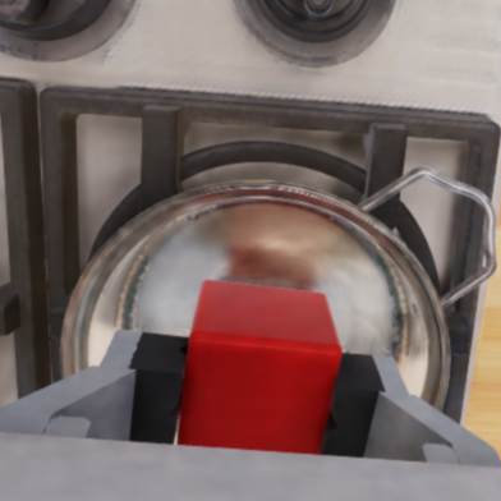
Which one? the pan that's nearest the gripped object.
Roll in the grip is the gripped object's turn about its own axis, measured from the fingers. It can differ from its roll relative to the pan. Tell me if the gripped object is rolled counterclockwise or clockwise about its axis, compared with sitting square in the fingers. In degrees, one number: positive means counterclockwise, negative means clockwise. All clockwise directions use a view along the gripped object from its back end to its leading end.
0
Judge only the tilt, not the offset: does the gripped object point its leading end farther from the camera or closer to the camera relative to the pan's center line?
Closer
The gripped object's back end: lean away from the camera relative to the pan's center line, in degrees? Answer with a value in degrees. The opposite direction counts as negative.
3
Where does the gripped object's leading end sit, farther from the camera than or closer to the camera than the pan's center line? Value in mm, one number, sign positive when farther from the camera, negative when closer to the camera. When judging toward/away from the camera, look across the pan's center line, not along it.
-11
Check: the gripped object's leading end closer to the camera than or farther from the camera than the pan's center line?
Closer
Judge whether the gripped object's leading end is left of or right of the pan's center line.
Left
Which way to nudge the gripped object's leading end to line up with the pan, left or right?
Right
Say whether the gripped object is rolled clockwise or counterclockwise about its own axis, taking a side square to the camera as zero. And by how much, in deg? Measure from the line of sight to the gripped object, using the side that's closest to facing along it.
Clockwise, 9 degrees
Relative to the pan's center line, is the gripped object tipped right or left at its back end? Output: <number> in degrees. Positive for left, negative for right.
-5
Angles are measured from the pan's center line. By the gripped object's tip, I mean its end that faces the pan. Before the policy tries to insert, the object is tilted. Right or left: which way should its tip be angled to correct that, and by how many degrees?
Right, 5 degrees
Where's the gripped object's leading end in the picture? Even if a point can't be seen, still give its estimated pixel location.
[257, 340]
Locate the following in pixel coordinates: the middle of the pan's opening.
[259, 372]
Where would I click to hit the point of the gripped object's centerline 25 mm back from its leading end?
[258, 397]
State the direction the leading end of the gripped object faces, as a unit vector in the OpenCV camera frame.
[-0.14, -0.32, 0.94]
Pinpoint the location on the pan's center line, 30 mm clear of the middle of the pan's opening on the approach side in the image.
[249, 439]
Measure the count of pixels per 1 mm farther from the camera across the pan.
3.6
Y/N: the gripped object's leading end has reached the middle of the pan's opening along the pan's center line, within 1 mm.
No
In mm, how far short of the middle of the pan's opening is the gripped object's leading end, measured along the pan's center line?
5 mm
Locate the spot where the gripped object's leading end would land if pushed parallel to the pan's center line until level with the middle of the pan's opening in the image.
[258, 332]
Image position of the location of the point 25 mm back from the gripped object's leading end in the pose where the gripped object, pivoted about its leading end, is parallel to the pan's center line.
[247, 390]
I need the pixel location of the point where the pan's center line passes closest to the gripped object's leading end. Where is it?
[258, 381]
